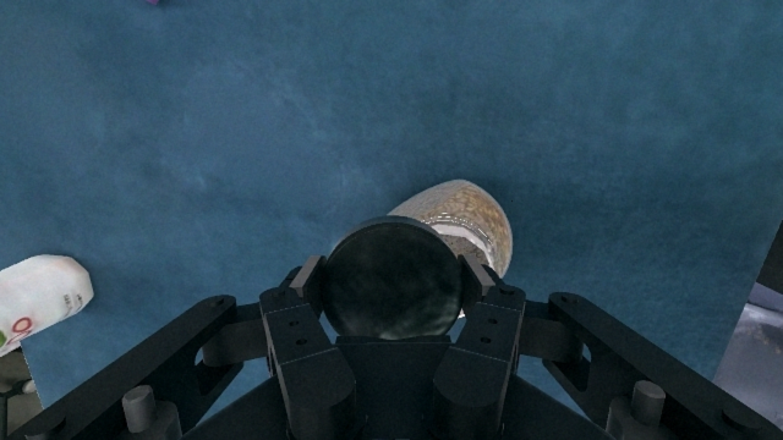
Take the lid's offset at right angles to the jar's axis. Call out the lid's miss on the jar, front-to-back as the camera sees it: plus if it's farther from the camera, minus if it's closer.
-13.7 mm
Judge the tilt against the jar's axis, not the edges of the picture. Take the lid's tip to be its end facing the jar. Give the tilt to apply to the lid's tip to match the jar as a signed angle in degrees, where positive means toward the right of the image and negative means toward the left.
+6°
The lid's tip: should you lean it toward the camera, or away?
toward
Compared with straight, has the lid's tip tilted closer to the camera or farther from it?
Farther from the camera.
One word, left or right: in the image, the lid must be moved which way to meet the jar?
right
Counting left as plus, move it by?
-26.9 mm
